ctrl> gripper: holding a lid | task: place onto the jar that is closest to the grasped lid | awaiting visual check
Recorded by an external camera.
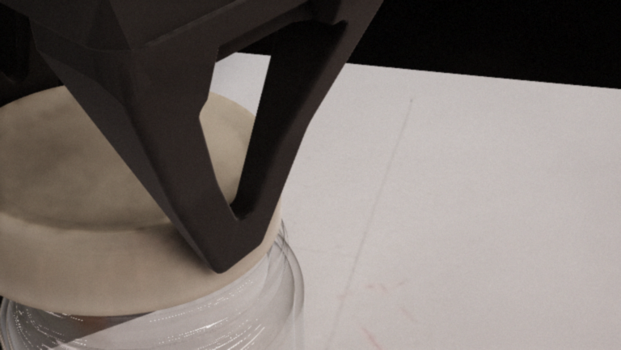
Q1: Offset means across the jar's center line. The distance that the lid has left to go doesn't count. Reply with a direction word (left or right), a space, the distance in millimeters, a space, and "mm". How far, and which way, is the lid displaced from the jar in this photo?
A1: left 5 mm
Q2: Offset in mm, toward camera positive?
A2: -5 mm
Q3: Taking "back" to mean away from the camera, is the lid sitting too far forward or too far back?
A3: too far back
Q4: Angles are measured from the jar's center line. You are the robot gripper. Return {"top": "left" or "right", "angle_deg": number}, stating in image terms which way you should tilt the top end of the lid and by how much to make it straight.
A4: {"top": "left", "angle_deg": 4}
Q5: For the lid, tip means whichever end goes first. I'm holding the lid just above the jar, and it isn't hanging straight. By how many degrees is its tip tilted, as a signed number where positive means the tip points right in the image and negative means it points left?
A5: -4°
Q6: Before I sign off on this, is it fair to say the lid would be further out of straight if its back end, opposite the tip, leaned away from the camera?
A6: No
